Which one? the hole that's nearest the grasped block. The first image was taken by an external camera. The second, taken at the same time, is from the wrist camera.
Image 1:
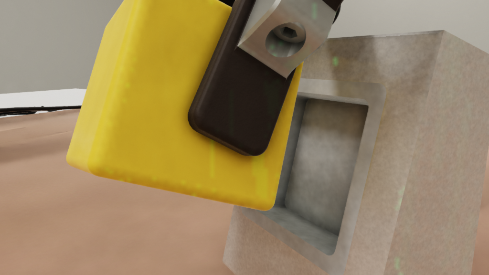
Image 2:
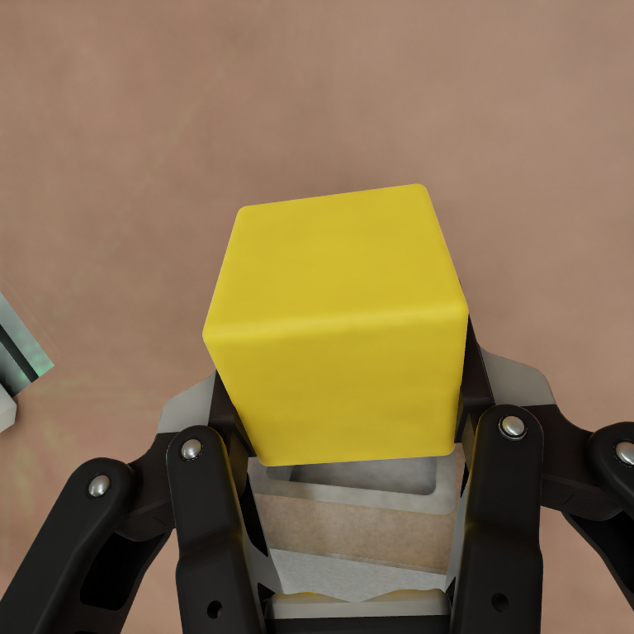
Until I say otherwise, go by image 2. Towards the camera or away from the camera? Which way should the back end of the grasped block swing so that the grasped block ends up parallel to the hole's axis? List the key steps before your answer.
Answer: Leading end at (351, 387)
50 mm back along its center line: (329, 246)
If it were straight, that would be at (323, 231)
The difference has a component of 13.1 px towards the camera
At about 1.79 px/mm, that's 13.1 / 1.79 = 7.3 mm
Its back end leans asin(7.3 / 50) = 8° that way, so its leading end points away from the camera
Answer: Away

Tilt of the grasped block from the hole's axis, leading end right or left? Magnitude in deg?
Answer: Left, 1 degree

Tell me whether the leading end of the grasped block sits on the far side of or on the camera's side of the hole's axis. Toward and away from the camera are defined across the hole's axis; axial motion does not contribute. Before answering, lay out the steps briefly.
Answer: Image 2: leading end at (351, 387), hole at (358, 420)
Image 1: leading end at (248, 129), hole at (298, 161)
Let g be the gap along the axis, d the offset away from image 2's camera, and s the offset to the right in image 2
s ≈ -0.3 mm
In image 2 it looks 9.7 mm out along the axis: 0.68 g + 0.73 d = 9.7
In image 1 it looks -8.8 mm across the axis (down is positive): 0.99 d + 0.14 s = -8.8
Solving: g = 23.8 mm, d = -8.8 mm
Answer: Camera's side

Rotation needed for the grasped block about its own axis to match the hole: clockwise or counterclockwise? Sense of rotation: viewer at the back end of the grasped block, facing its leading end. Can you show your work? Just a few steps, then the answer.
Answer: Across its leading end, its midline runs from (269, 393) to (437, 380)
Matched to the hole, that would run from (272, 381) to (438, 393)
So it's rolled about 11° counterclockwise
Answer: Clockwise
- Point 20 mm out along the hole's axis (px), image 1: (255, 156)
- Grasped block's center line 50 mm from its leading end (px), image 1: (100, 79)
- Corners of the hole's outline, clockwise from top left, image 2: (305, 367), (439, 370), (435, 496), (263, 478)
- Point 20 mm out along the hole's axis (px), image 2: (350, 376)
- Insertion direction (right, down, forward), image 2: [0.18, 0.82, 0.55]
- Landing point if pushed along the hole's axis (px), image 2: (361, 440)
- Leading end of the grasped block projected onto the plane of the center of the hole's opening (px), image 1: (299, 138)
